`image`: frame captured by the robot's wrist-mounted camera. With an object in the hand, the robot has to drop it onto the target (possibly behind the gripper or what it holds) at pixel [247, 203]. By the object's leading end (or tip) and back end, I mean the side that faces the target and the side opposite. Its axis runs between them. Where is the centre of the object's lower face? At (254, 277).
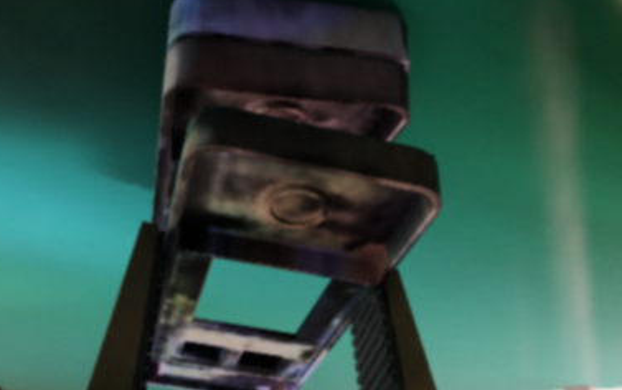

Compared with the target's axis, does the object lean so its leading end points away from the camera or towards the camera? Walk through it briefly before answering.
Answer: If it were straight, the object would be seen about 75° from end-on
It's seen about 59° from end-on
Its back end leans 75 - 59 = 16° towards the camera, so its leading end points away from the camera
So: away
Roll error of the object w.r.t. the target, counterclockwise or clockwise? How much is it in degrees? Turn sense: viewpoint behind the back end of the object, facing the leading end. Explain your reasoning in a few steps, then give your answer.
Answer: Across its leading end, its midline runs from (159, 260) to (345, 293)
Matched to the target, that would run from (159, 262) to (347, 291)
So it's rolled about 2° clockwise
So: clockwise, 2°
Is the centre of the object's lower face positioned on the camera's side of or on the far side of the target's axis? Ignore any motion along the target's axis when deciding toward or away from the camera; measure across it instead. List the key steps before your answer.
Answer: Leading end at (254, 277), target at (247, 203)
Gap along the axis ≈ 24.1 mm
Pushed straight on, it lands at (256, 198)
Its miss has a component of 4.6 px towards the camera
Scale that way ≈ 1.19 px/mm
Offset = 4.6 / 1.19 = 3.9 mm
So: camera's side
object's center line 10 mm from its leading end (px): (252, 307)
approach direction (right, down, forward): [0.02, -0.97, 0.26]
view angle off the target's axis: 69°
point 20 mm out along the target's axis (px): (245, 266)
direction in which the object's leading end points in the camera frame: [0.06, -0.85, 0.53]
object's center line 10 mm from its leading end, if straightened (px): (254, 310)
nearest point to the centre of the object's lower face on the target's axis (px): (245, 280)
